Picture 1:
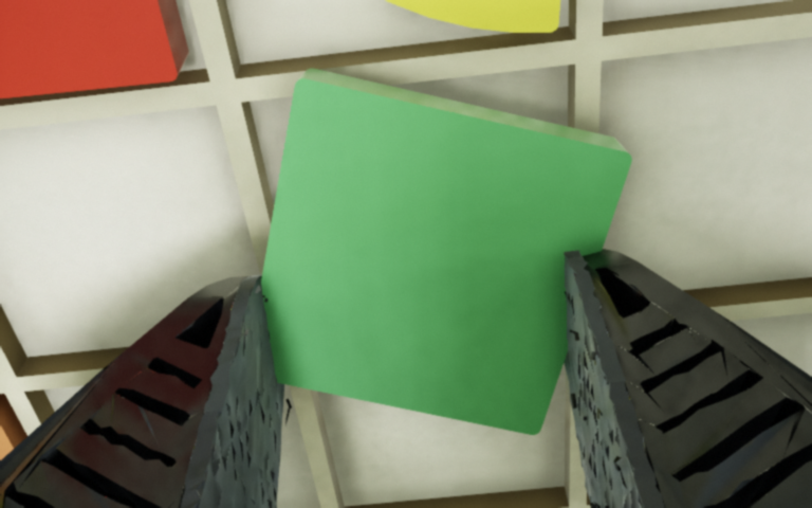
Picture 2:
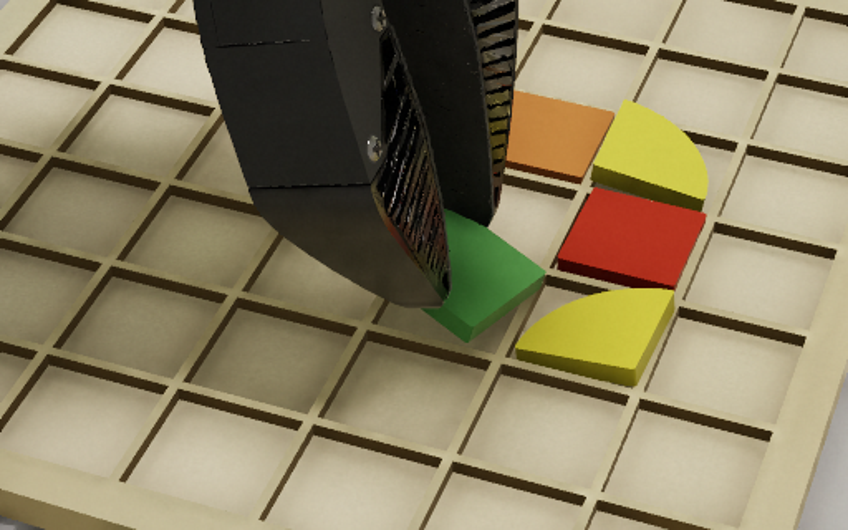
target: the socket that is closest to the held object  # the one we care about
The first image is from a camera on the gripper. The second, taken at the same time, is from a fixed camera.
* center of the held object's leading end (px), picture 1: [427, 250]
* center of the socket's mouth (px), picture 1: [422, 222]
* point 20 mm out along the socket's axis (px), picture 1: [433, 370]
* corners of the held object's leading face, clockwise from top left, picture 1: [305, 66], [620, 138], [532, 406], [255, 349]
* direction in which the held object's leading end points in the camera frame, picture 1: [0.02, -0.37, 0.93]
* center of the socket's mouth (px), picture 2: [454, 297]
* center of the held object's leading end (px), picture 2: [457, 279]
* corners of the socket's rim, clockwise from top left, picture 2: [416, 243], [537, 272], [495, 355], [369, 323]
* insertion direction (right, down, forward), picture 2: [0.00, 0.76, 0.65]
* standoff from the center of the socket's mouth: 5.4 mm
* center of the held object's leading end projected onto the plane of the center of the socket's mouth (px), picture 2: [456, 298]
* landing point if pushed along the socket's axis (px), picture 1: [425, 216]
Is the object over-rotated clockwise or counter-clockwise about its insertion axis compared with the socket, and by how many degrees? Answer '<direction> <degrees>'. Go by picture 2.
clockwise 18.7
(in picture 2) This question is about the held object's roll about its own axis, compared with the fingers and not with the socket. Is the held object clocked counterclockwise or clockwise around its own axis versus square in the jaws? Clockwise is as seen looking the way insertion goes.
clockwise
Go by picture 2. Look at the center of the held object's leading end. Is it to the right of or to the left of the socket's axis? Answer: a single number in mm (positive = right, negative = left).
0.4
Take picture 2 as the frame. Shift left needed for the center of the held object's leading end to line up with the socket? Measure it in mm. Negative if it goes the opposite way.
0.4
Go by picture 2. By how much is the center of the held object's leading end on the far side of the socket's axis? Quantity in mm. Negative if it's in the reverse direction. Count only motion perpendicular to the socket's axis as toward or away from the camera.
-0.5
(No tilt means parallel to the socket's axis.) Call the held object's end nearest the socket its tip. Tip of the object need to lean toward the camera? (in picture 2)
Yes
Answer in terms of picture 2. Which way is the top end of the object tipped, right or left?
It's tipped right.
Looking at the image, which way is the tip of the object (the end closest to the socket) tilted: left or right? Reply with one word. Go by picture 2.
left
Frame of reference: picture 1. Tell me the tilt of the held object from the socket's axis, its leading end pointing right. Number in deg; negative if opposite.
1.7
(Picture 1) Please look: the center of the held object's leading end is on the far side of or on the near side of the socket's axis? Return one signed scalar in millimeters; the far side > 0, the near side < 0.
-0.6
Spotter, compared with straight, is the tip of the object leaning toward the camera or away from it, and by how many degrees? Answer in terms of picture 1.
Away from the camera, 13.3°
